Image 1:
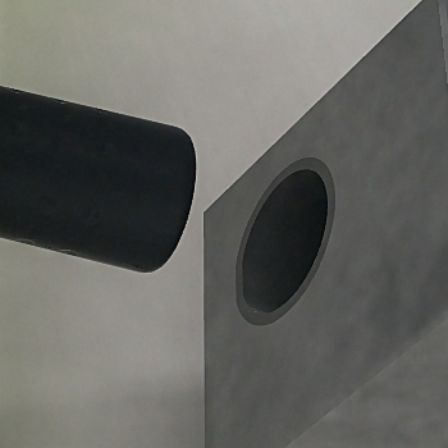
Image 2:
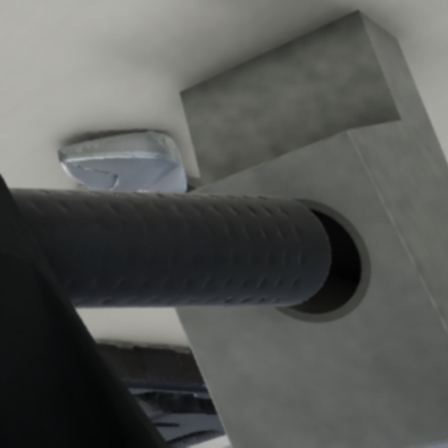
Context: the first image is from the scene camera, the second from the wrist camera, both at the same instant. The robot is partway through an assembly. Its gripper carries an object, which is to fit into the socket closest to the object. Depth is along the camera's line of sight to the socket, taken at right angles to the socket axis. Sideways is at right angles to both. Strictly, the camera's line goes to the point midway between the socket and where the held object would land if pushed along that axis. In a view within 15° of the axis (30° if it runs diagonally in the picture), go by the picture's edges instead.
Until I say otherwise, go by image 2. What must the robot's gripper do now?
Tilt the object's rear end 10 degrees toward the bottom of the picture, pivoting on its leading end. Shift the object 3.8 mm toward the bottom of the picture and 3.2 mm to the far side. Then guide it straight in.
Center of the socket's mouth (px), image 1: x=283, y=241
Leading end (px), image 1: x=172, y=202
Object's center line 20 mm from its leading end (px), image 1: x=41, y=171
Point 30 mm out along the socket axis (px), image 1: x=109, y=173
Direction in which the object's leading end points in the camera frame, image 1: [0.86, 0.21, 0.46]
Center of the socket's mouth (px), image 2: x=304, y=260
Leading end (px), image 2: x=280, y=250
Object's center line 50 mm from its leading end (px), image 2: x=150, y=248
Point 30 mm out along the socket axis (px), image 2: x=252, y=283
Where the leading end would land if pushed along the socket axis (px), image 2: x=308, y=238
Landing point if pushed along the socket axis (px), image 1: x=267, y=240
